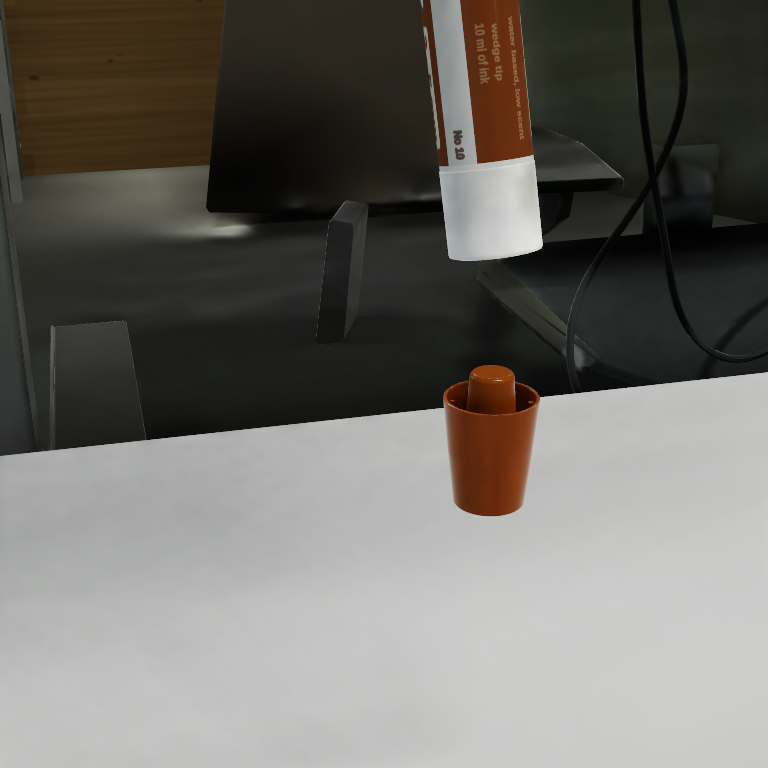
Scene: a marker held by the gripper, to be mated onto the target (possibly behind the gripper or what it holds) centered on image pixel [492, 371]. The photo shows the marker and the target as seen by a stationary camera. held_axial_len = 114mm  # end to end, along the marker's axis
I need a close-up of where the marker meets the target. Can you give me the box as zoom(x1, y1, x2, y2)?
zoom(270, 0, 720, 450)
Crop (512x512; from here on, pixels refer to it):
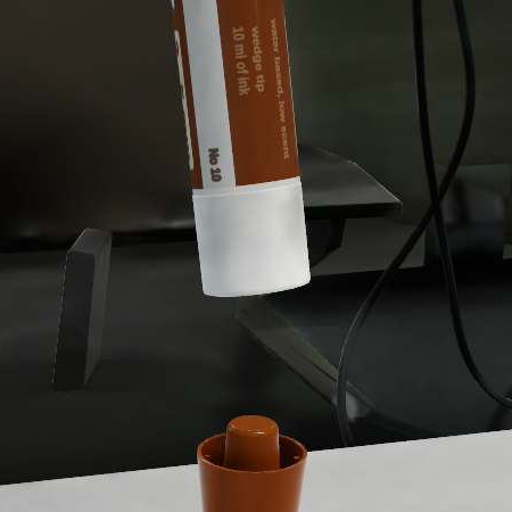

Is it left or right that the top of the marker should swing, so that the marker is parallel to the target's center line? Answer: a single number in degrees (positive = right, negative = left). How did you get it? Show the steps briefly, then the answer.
Lower end at x=256, y=287
30 mm back along its center line: x=237, y=102
If it were straight, that would be at x=261, y=102
The difference has a component of 24.7 px left
At about 6.31 px/mm, that's 24.7 / 6.31 = 3.9 mm
Its top leans asin(3.9 / 30) = 7° that way, so its lower end points right
=> 7

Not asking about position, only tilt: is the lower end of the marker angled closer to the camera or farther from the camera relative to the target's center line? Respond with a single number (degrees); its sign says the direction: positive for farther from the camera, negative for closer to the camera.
-8

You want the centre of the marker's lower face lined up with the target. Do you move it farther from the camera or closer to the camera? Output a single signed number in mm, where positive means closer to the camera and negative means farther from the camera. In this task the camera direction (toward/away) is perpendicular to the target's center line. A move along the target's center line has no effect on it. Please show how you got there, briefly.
Lower end at x=256, y=287, target at x=252, y=423
Gap along the axis ≈ 24.1 mm
Pushed straight on, it lands at x=253, y=422
Its miss has a component of 0.4 px farther from the camera
Scale that way ≈ 2.12 px/mm
Offset = 0.4 / 2.12 = 0.2 mm
=> 0.2
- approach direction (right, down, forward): [0.01, 0.93, 0.38]
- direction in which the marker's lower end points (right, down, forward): [0.13, 0.96, 0.23]
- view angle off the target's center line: 69°
